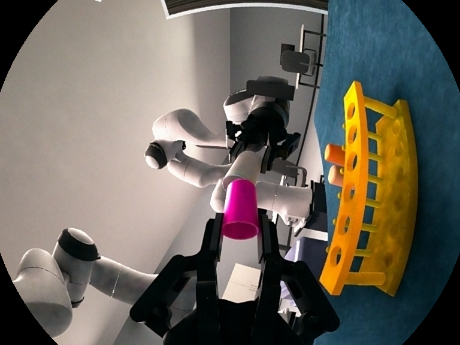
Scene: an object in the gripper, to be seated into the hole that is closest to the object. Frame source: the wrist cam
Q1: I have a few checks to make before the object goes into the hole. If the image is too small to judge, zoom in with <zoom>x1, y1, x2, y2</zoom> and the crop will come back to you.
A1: <zoom>180, 140, 280, 240</zoom>
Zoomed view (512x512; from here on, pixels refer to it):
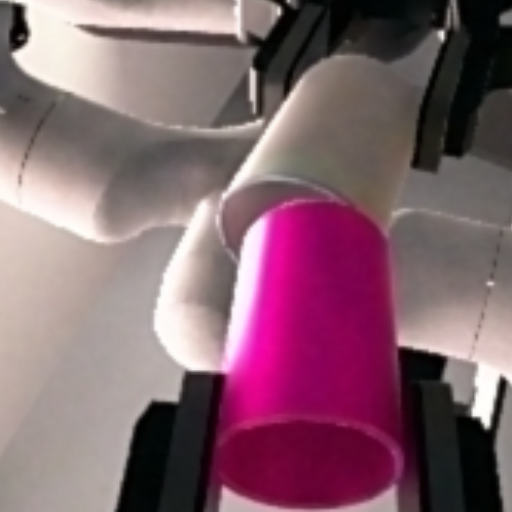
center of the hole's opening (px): (295, 241)
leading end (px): (317, 242)
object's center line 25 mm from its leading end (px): (313, 339)
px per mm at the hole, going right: 4.7
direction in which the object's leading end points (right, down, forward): [0.07, -0.65, 0.75]
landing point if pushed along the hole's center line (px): (322, 230)
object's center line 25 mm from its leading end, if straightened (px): (278, 333)
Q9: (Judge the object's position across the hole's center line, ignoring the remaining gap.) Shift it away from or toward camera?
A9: Away
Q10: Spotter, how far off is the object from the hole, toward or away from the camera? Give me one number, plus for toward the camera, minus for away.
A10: +6.3 mm
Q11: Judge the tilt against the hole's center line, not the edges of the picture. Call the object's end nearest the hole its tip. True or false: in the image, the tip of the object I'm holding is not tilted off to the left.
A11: False
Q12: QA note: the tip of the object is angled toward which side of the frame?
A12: Left
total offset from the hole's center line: 7.6 mm
